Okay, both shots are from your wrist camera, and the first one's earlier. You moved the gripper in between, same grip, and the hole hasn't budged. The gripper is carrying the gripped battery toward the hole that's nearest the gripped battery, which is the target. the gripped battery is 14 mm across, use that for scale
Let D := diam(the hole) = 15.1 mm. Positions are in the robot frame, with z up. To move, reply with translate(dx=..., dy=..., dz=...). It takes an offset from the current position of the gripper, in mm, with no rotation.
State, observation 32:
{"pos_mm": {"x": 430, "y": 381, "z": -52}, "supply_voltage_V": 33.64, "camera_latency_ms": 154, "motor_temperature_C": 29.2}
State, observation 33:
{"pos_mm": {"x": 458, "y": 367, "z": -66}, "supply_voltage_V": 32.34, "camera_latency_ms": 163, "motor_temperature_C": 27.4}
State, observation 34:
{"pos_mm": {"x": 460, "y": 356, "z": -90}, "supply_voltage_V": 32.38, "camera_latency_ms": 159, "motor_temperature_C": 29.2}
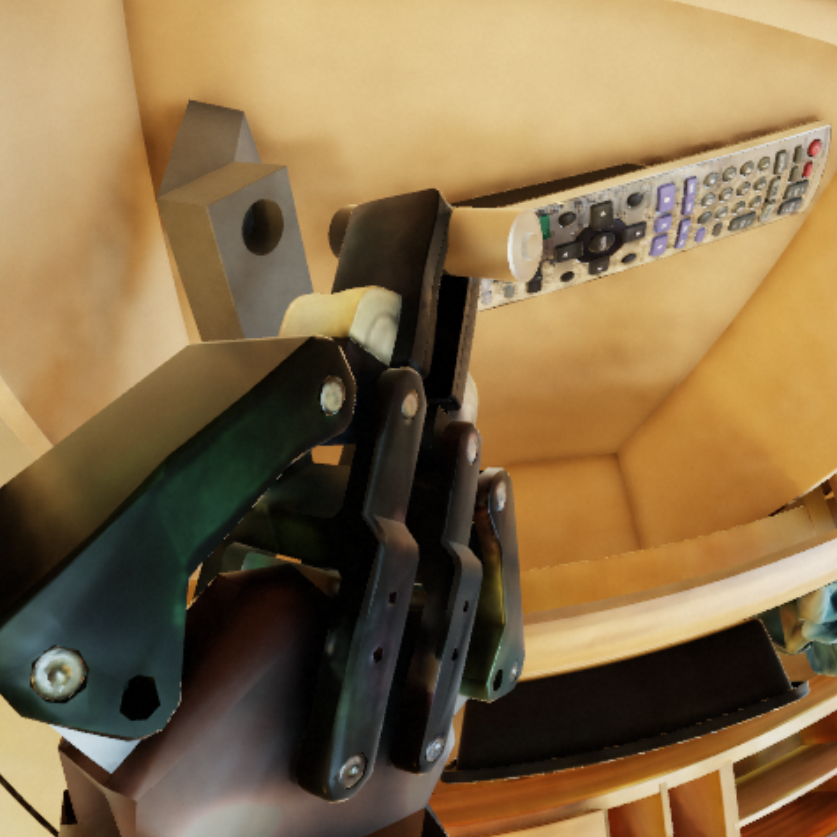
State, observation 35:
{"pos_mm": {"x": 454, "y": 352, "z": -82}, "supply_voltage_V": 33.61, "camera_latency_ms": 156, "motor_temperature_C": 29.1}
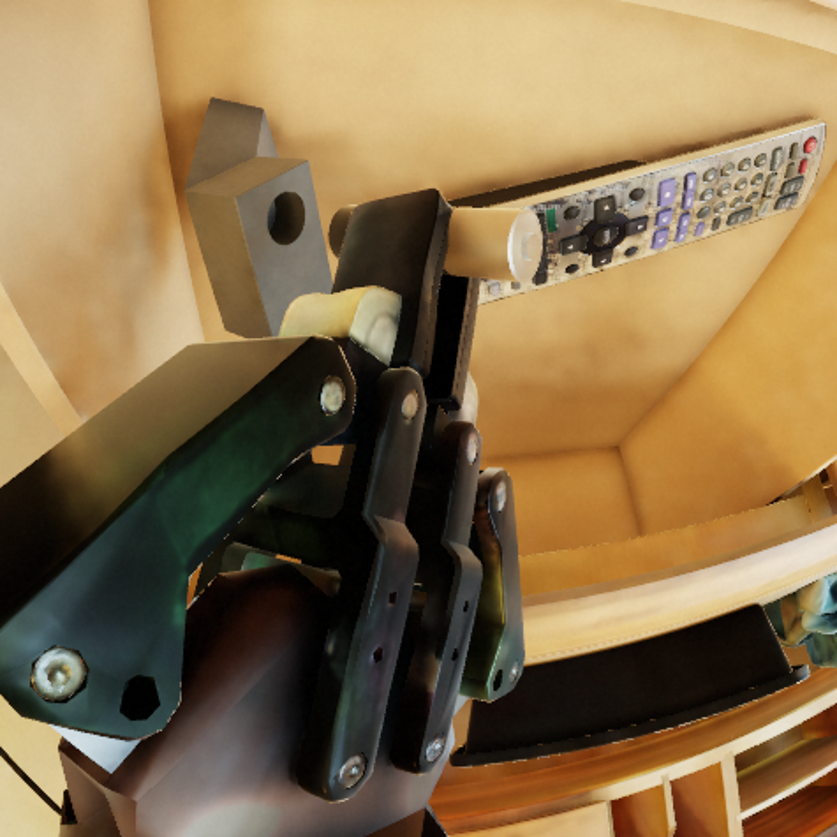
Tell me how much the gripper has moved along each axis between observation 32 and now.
{"x": 24, "y": -29, "z": -30}

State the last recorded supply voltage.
33.61 V

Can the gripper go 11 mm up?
translate(dx=0, dy=0, dz=11)
